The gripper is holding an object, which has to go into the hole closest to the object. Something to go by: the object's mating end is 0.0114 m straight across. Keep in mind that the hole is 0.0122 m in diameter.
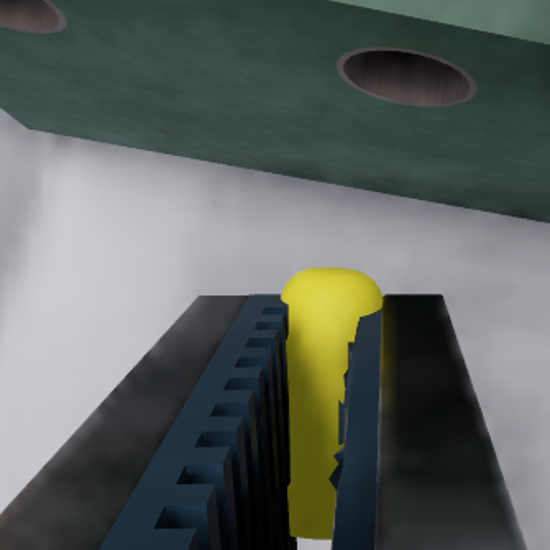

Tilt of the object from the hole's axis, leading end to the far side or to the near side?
near side

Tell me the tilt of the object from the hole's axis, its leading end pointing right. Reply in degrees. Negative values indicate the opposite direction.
-7

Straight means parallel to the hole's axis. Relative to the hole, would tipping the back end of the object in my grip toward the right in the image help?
No

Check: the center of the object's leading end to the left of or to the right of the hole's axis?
left

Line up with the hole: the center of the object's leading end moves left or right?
right

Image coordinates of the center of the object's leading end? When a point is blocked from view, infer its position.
(333, 268)

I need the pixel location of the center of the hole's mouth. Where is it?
(406, 79)

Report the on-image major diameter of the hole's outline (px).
129 px

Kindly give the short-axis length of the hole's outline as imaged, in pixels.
49 px

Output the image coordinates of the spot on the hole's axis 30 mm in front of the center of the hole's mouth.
(355, 390)

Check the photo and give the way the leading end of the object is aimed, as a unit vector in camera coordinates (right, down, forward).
[0.06, -0.98, -0.18]

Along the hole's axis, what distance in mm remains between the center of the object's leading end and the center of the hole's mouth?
19.1 mm

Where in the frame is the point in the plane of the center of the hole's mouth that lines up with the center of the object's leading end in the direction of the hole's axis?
(366, 69)

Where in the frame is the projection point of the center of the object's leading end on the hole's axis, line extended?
(374, 275)

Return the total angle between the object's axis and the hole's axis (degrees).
14°
